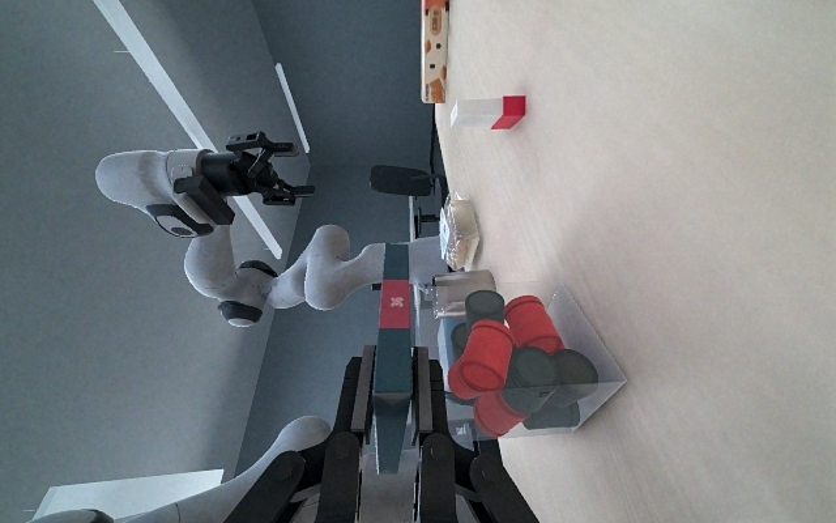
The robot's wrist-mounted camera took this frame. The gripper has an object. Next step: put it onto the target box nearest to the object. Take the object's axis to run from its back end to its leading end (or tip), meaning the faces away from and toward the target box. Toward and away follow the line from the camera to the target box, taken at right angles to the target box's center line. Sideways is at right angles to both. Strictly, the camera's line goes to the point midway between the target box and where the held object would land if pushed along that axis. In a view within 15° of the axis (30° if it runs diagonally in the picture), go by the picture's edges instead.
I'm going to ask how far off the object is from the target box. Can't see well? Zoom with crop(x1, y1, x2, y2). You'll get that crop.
crop(220, 160, 550, 490)
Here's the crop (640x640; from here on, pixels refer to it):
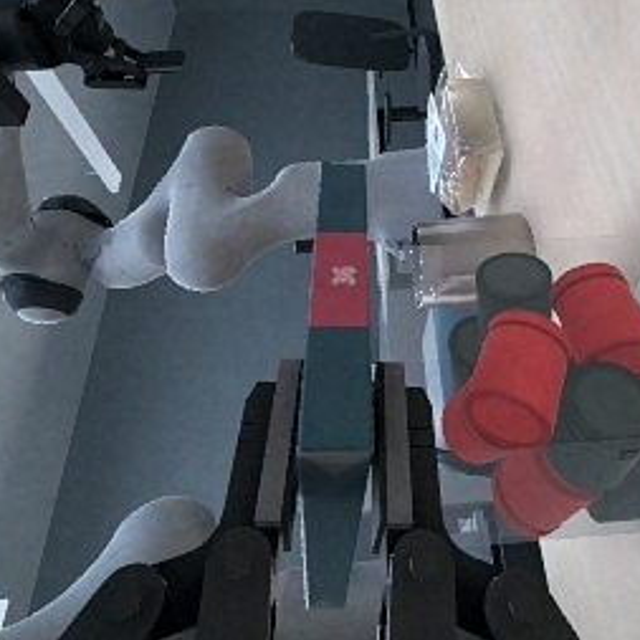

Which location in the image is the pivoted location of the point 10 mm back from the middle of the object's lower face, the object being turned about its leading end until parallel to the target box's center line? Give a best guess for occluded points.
[328, 402]

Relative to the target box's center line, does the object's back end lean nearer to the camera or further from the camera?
Nearer

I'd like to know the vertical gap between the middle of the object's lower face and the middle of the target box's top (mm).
11 mm

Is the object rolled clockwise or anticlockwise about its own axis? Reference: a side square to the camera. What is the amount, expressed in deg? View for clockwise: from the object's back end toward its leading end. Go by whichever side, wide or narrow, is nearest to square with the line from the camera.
Anticlockwise, 27°

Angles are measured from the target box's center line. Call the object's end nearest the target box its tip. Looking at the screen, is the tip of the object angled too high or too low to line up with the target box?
Too low

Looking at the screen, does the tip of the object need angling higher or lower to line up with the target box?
Higher

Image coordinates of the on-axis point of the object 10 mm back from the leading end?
[328, 400]

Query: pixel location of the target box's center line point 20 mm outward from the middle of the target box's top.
[332, 400]

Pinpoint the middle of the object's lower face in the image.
[355, 400]

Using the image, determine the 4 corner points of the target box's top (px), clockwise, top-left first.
[377, 245], [395, 456], [392, 554], [379, 364]

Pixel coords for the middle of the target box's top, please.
[385, 397]

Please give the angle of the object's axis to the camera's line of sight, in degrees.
87°

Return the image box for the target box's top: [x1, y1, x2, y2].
[377, 245, 395, 554]

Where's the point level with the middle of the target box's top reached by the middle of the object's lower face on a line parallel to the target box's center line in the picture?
[385, 398]

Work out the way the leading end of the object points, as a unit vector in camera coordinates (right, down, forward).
[0.99, 0.04, 0.09]
